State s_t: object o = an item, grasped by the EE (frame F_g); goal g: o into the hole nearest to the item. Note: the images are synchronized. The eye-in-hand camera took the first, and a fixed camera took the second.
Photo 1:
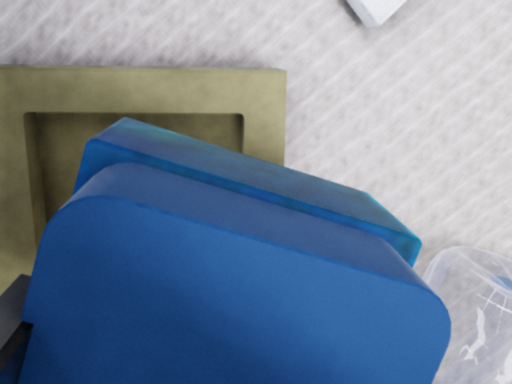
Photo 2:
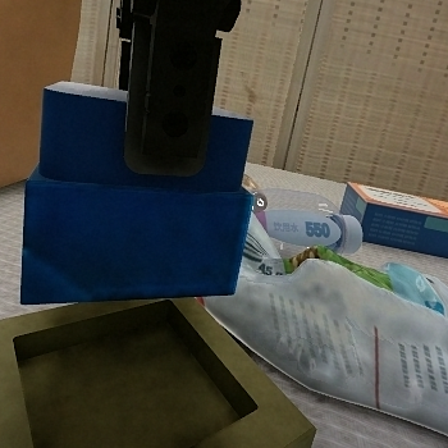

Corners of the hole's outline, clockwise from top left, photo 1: (22, 111), (244, 113), (242, 309), (42, 313)
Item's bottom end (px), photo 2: (130, 249)
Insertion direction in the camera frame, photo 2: [-0.18, 0.96, 0.22]
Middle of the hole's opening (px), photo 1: (139, 217)
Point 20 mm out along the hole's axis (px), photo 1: (129, 238)
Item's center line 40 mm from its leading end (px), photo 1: (211, 359)
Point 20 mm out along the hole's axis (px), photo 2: (138, 322)
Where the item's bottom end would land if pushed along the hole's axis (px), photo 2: (120, 326)
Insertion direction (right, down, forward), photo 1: [-0.07, -0.26, 0.96]
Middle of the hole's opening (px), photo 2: (131, 371)
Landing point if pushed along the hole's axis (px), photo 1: (213, 230)
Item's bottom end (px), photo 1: (212, 274)

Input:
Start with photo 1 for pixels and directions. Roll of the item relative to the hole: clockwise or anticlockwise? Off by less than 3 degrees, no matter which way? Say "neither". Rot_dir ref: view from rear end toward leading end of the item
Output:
Clockwise
